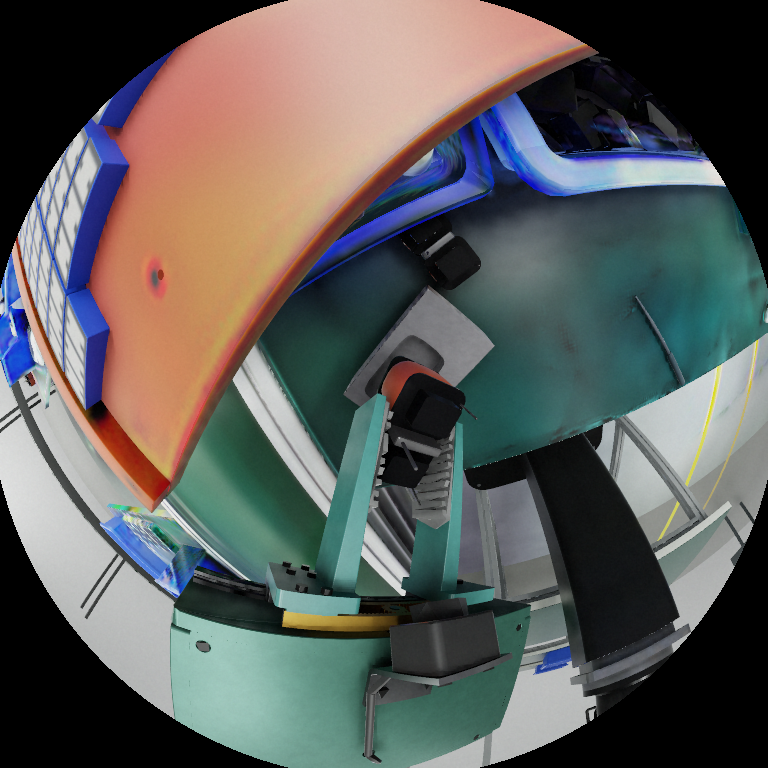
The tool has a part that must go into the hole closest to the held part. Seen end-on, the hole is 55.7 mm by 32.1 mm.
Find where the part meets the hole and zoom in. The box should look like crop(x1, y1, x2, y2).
crop(260, 250, 530, 520)
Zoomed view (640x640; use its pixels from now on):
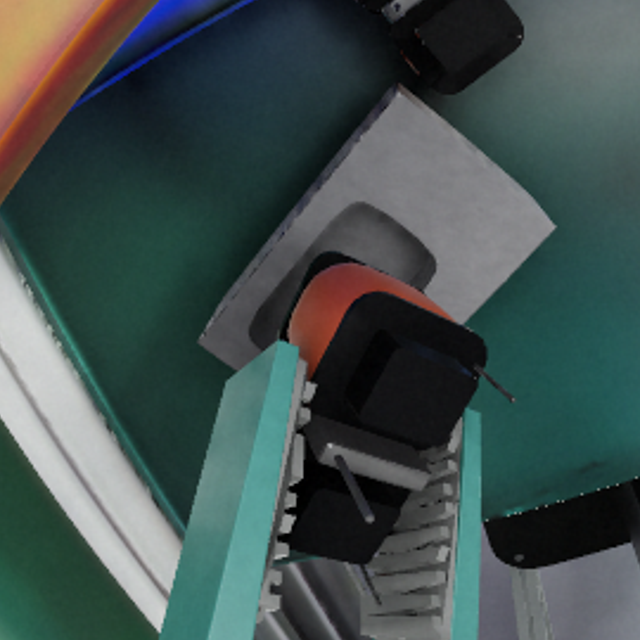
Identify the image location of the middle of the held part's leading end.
[324, 375]
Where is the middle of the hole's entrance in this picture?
[339, 300]
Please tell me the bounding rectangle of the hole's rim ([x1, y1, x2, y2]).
[248, 202, 437, 386]
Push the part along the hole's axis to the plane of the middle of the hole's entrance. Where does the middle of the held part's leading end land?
[339, 300]
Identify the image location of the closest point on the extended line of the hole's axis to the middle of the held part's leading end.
[325, 376]
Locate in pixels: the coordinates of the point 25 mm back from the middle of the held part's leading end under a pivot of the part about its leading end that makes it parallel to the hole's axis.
[312, 442]
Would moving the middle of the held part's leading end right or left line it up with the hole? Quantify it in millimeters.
0.1 mm right
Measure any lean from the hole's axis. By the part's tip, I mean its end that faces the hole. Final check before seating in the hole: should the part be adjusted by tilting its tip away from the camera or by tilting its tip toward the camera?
It should be adjusted by tilting its tip 8° toward the camera.
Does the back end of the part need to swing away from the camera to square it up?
Yes
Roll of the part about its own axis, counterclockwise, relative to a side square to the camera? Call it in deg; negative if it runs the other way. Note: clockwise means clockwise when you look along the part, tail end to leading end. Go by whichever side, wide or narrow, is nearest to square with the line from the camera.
35
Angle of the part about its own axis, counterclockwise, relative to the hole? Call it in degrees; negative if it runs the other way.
10
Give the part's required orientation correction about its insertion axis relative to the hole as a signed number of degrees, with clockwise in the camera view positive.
10°
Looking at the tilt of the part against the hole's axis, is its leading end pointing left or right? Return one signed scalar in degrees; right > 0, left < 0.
-19
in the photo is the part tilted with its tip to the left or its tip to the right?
left
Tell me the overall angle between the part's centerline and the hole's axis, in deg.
21
